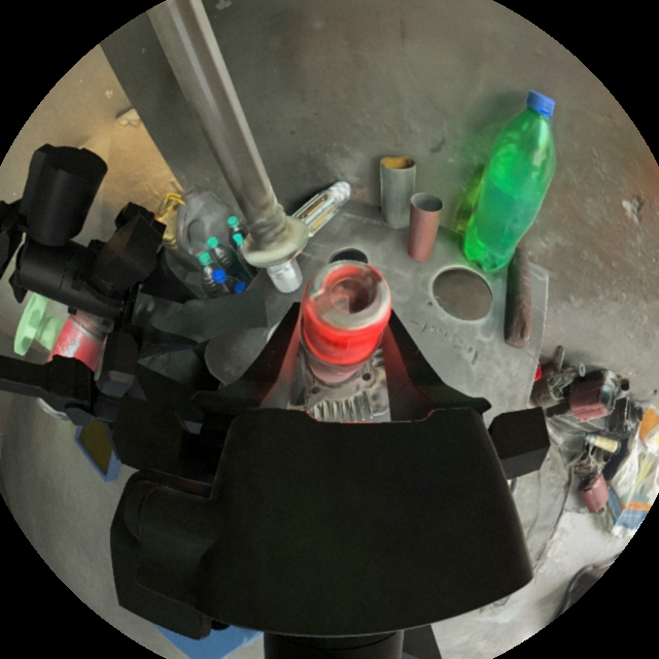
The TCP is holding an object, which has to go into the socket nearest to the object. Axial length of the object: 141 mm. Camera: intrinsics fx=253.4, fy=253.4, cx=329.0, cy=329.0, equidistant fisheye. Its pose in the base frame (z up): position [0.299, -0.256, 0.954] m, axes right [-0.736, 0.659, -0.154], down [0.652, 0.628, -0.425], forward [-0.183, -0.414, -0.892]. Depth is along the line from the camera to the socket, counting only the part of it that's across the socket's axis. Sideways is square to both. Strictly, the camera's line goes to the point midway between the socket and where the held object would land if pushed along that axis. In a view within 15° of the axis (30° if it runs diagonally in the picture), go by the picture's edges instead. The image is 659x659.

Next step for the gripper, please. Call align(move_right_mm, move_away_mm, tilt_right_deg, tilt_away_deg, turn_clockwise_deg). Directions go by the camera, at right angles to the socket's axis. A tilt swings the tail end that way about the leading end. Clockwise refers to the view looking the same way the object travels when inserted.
align(0.4, 0.4, -7, 12, 0)
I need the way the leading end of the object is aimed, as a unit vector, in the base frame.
[0.04, -0.24, -0.97]
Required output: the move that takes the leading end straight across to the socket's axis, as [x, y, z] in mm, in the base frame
[-0.5, -0.2, 0.0]
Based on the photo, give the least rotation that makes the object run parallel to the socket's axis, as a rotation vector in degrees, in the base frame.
[14, 2, 0]
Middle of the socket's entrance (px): x=335, y=361
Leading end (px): x=333, y=357
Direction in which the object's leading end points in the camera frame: [-0.03, 0.29, 0.96]
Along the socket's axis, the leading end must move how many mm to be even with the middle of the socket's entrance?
Unclear at this size: about 2 to 27 mm. A closer look would settle it.
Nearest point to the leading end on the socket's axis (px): x=333, y=357
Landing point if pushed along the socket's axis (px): x=335, y=361
